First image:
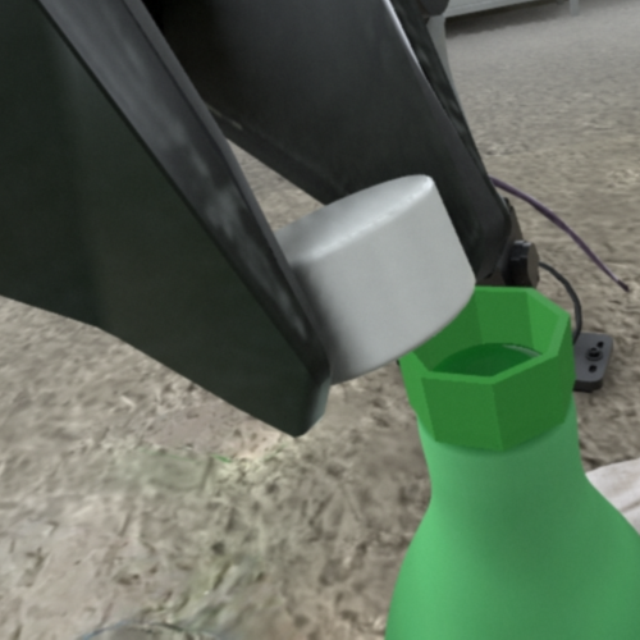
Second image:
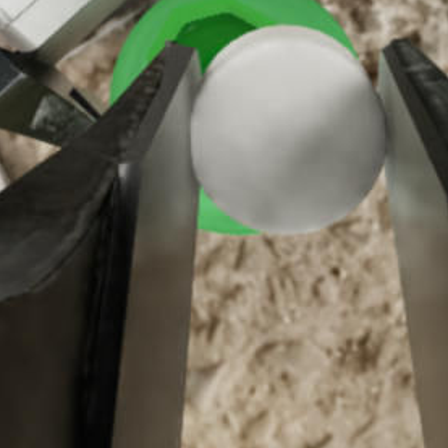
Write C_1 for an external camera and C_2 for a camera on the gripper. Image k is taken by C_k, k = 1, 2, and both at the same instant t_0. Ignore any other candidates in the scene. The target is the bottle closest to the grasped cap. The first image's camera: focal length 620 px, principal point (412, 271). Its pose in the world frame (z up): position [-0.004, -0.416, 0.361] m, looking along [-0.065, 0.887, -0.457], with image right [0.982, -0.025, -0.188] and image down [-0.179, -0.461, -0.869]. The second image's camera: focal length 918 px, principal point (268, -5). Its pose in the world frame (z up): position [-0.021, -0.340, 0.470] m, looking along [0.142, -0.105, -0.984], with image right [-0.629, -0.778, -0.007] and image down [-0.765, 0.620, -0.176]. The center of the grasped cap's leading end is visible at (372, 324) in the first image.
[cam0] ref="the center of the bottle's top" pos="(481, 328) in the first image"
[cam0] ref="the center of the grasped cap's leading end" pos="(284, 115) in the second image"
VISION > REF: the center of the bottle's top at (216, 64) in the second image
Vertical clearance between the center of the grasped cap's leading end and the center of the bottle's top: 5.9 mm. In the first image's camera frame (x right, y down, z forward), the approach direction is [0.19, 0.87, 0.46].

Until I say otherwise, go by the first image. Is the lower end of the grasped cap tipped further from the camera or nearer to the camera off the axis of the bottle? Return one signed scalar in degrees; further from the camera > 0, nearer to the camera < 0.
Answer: -10
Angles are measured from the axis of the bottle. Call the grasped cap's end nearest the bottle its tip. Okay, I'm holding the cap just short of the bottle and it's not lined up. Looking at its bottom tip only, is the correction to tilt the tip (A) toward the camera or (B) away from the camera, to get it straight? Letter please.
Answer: B
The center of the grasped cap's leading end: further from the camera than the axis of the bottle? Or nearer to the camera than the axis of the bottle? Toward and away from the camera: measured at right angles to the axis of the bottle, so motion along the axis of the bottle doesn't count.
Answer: Nearer
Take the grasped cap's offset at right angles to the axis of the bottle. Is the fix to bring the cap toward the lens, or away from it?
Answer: Away from the lens, 2.5 mm.
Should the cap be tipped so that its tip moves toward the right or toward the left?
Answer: Its tip should move toward the left.
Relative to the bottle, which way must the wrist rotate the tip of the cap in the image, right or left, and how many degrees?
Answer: Left, 12 degrees
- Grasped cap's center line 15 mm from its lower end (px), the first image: (321, 223)
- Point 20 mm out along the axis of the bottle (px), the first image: (459, 197)
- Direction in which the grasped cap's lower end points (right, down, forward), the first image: [0.40, 0.87, 0.28]
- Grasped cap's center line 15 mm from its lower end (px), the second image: (287, 138)
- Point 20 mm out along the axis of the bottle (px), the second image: (208, 50)
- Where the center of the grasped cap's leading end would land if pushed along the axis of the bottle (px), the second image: (284, 116)
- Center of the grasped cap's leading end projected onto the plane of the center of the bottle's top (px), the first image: (381, 360)
